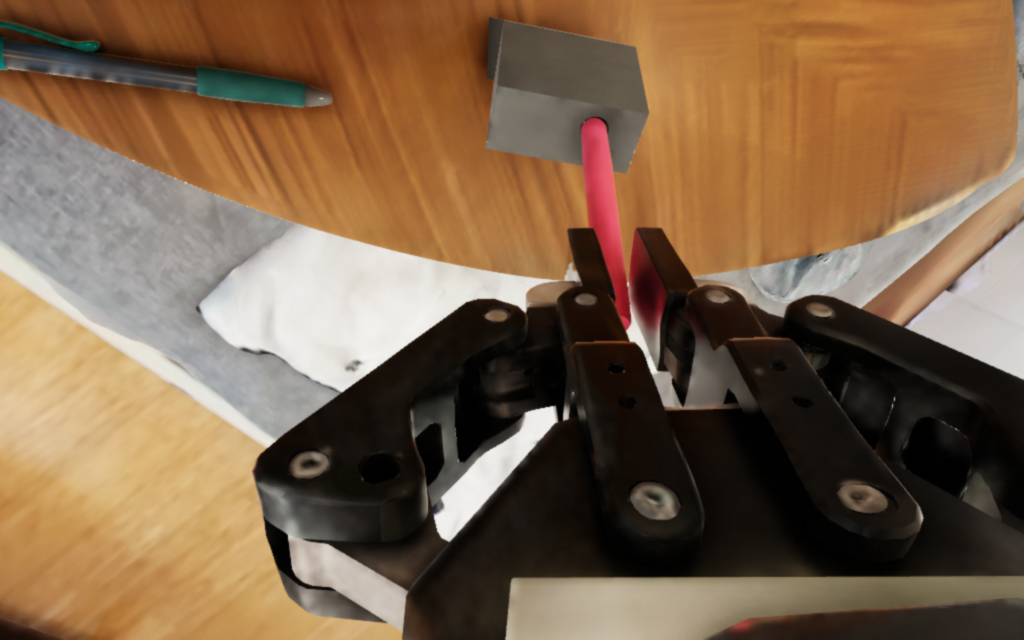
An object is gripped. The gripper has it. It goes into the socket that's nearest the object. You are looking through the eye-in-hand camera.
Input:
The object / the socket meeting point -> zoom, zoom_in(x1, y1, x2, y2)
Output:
zoom_in(530, 60, 660, 190)
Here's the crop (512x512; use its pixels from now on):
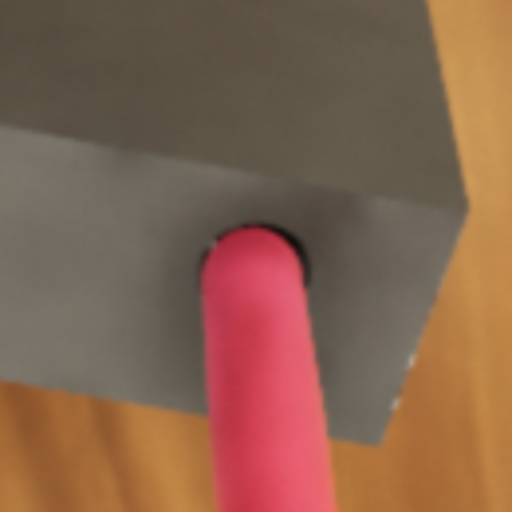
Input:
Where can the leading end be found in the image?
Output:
(249, 259)
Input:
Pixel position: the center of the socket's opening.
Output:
(253, 274)
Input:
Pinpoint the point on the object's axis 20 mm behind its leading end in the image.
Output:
(262, 381)
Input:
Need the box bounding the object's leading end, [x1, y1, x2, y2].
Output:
[205, 220, 293, 298]
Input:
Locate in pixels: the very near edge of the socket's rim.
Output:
(249, 223)
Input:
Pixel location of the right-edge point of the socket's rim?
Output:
(311, 266)
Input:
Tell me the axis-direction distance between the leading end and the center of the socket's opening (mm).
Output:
1.3
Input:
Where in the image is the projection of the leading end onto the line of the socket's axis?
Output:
(254, 282)
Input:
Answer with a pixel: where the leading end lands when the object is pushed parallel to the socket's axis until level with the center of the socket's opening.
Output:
(248, 252)
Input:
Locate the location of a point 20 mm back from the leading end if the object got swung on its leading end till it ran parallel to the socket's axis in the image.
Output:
(260, 384)
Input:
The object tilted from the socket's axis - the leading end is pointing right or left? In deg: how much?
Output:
0 deg
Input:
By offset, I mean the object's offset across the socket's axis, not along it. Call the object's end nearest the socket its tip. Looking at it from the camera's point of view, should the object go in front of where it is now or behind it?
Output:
behind
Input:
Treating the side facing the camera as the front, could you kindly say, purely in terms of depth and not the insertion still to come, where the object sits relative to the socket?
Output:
In front of it
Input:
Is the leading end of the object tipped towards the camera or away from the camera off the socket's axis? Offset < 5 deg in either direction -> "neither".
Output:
neither
